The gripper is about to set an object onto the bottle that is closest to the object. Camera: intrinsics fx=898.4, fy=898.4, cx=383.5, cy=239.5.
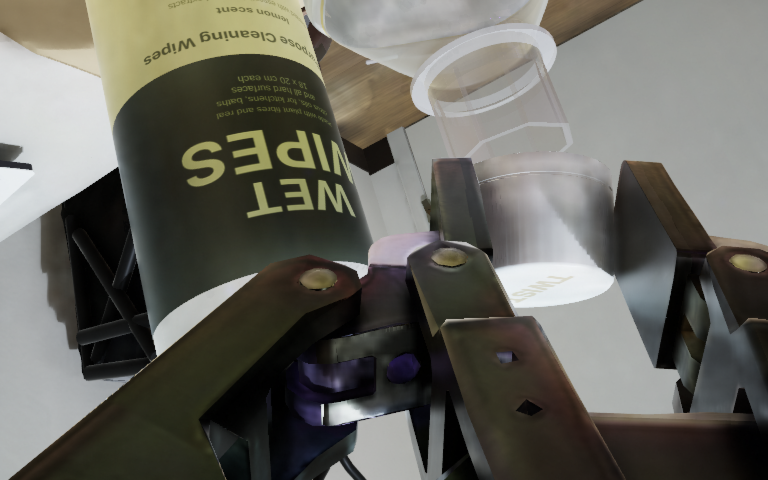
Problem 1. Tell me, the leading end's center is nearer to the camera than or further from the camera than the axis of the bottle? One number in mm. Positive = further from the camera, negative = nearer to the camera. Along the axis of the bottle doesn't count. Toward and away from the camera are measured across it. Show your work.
Leading end at x=529, y=184, bottle at x=514, y=155
Gap along the axis ≈ 9.2 mm
Pushed straight on, it lands at x=514, y=145
Its miss has a component of 9.5 px nearer to the camera
Scale that way ≈ 1.99 px/mm
Offset = 9.5 / 1.99 = 4.8 mm
Final answer: -4.8
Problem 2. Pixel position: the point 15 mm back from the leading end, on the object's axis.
x=534, y=255
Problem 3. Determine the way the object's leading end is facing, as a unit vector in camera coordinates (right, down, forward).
[-0.01, -0.94, 0.33]
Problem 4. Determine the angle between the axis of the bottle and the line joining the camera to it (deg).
66
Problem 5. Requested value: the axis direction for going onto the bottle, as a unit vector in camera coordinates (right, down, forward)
[-0.27, -0.89, 0.37]
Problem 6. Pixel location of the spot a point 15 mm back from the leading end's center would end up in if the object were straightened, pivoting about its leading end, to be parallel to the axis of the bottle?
x=554, y=251
